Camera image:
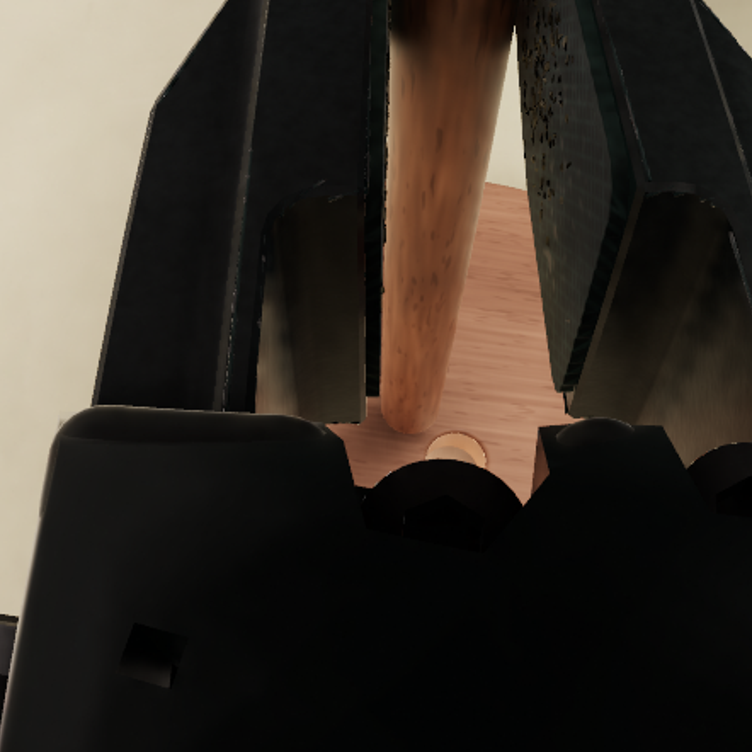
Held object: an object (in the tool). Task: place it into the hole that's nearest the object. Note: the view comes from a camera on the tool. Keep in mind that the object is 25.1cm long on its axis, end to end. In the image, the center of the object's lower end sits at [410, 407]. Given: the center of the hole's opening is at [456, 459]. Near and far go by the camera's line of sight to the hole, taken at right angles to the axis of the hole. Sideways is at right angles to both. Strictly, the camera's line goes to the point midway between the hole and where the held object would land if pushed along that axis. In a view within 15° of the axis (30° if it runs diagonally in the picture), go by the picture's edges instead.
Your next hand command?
Swing the object's rear end 2° to the right and 6° away from the viewer, pivoting on its leading end. Move the object 13.2 mm to the right and 5.0 mm toward the viewer. Then slide it straight in.
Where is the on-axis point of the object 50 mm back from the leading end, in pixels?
[419, 329]
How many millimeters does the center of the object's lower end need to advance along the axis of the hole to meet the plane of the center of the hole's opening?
6.0 mm
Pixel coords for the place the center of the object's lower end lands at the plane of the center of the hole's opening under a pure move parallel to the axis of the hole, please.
[407, 416]
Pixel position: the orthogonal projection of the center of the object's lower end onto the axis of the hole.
[460, 450]
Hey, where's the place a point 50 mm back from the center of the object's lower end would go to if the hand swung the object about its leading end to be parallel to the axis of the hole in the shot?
[443, 306]
